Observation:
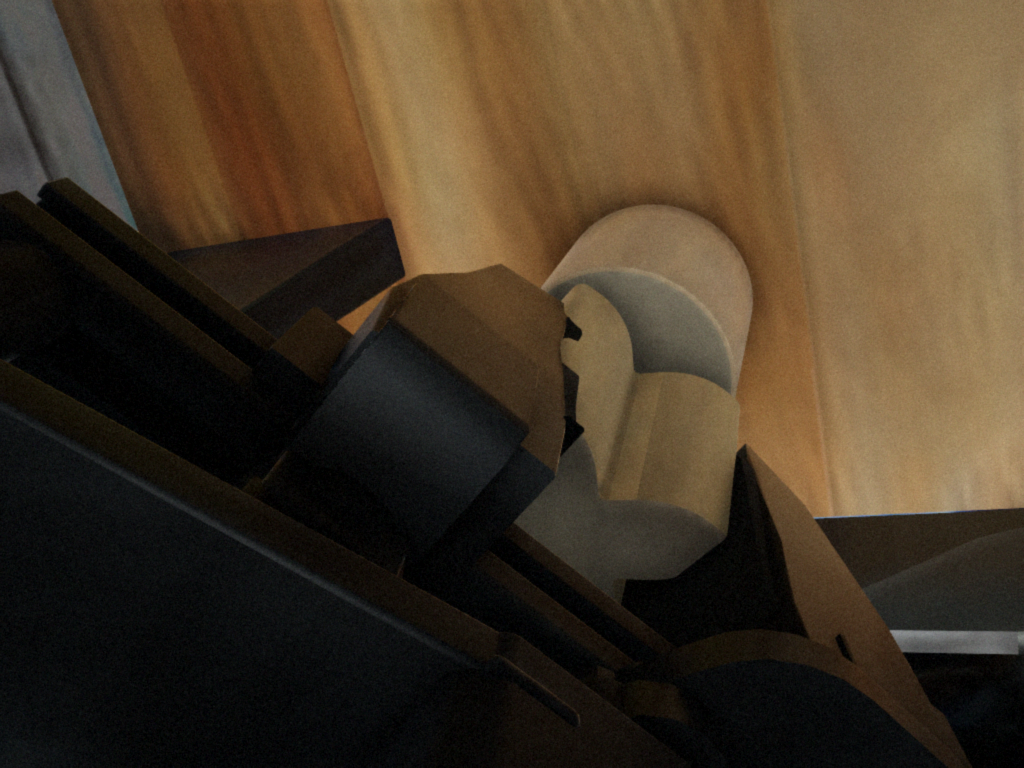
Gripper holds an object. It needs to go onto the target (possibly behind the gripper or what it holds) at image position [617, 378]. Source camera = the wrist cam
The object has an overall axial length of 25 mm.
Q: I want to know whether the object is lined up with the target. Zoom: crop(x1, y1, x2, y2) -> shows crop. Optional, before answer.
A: crop(290, 80, 790, 580)
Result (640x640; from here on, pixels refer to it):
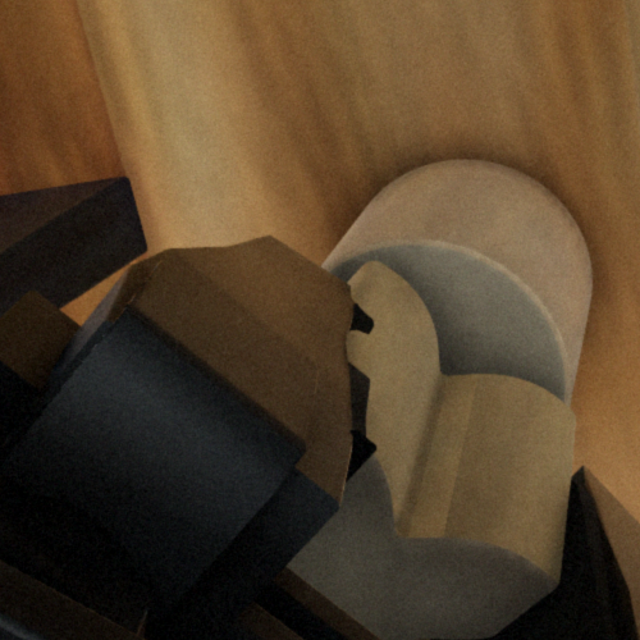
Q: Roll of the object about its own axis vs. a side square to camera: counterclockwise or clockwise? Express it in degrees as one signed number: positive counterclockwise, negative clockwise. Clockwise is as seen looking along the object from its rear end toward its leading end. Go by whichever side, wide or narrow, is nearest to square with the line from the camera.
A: -23
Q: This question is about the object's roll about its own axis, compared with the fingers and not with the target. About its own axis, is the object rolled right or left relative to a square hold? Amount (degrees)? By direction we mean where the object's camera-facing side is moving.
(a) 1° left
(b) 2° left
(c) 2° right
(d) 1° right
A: b
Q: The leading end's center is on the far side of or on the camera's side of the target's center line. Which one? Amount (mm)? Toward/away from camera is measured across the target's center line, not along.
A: 1.9 mm to the far side
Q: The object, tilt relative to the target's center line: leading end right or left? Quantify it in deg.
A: 4° left
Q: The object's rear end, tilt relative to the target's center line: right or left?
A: right
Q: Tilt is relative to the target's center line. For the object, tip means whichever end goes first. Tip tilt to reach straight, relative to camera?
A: 3° away from the camera.
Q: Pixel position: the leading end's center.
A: [396, 421]
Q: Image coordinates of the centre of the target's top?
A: [419, 381]
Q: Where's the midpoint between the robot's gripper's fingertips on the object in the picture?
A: [385, 460]
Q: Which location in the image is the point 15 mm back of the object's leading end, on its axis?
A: [367, 512]
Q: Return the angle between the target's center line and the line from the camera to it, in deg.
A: 27
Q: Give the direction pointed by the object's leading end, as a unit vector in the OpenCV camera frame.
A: [0.23, -0.49, 0.84]
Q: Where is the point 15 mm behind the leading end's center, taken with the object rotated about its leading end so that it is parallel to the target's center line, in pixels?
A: [359, 500]
